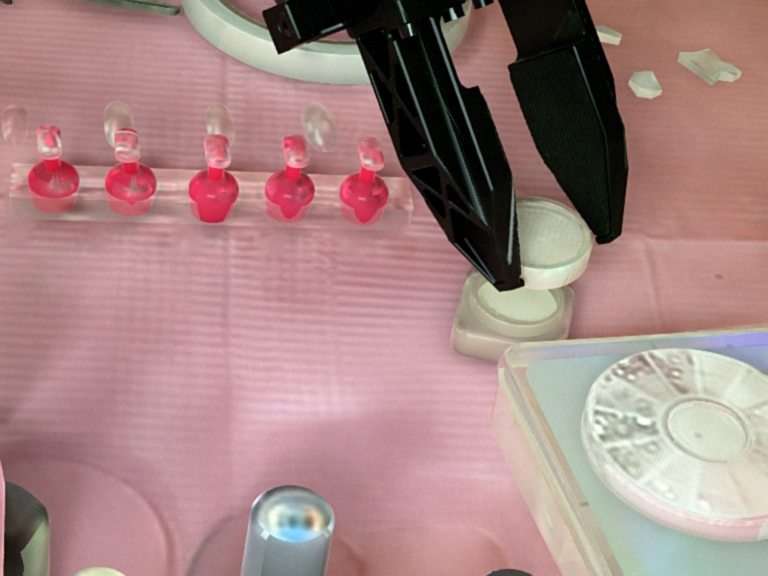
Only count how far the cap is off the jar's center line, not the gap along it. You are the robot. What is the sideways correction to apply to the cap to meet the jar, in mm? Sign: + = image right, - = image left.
-0.9 mm
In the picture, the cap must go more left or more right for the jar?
More left
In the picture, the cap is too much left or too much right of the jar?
Too much right
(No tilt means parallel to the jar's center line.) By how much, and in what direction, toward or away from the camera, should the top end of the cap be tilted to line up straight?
2° away from the camera
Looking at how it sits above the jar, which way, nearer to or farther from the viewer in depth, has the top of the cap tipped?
Toward the viewer
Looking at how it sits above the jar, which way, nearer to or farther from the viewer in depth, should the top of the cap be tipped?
Away from the viewer
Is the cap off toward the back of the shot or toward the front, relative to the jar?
Toward the back
